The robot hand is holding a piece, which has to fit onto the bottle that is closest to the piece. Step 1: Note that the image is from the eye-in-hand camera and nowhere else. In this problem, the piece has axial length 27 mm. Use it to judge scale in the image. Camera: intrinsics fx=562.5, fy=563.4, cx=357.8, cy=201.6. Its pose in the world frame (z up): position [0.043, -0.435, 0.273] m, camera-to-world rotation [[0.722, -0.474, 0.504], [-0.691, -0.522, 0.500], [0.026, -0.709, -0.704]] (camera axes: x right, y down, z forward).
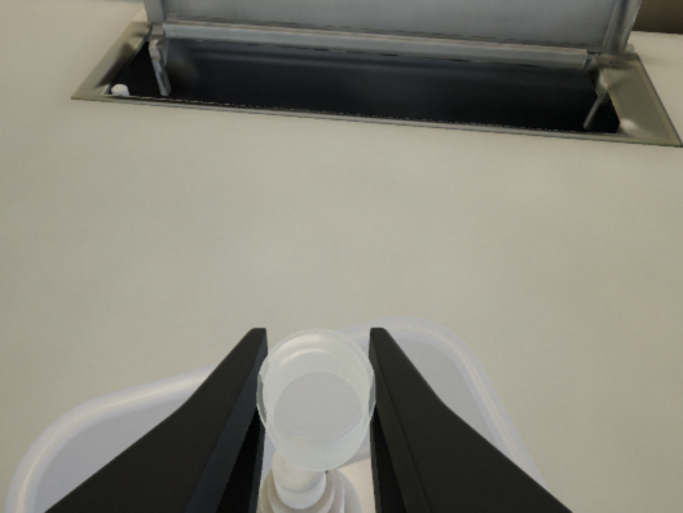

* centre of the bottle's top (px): x=298, y=462
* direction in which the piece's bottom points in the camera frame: [-0.05, 0.53, 0.85]
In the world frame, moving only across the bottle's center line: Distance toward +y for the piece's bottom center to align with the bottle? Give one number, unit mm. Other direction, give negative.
5
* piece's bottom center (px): x=318, y=416
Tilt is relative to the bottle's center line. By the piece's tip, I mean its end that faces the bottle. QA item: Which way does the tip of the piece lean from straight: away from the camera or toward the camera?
The tip leans 13° away from the camera.
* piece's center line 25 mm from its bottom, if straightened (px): x=315, y=356
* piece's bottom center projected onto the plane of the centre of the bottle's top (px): x=321, y=467
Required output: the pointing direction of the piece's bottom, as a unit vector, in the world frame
[0.14, 0.18, -0.97]
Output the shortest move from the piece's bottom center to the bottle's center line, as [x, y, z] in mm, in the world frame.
[-3.3, 4.9, 0.0]
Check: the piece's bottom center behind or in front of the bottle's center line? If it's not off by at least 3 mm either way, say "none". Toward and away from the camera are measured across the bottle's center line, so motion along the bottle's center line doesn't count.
none
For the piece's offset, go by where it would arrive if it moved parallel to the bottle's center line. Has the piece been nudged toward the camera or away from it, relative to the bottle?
Toward it
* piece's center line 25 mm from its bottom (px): x=316, y=387
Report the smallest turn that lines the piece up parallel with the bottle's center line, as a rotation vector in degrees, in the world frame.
[-10, 8, 0]
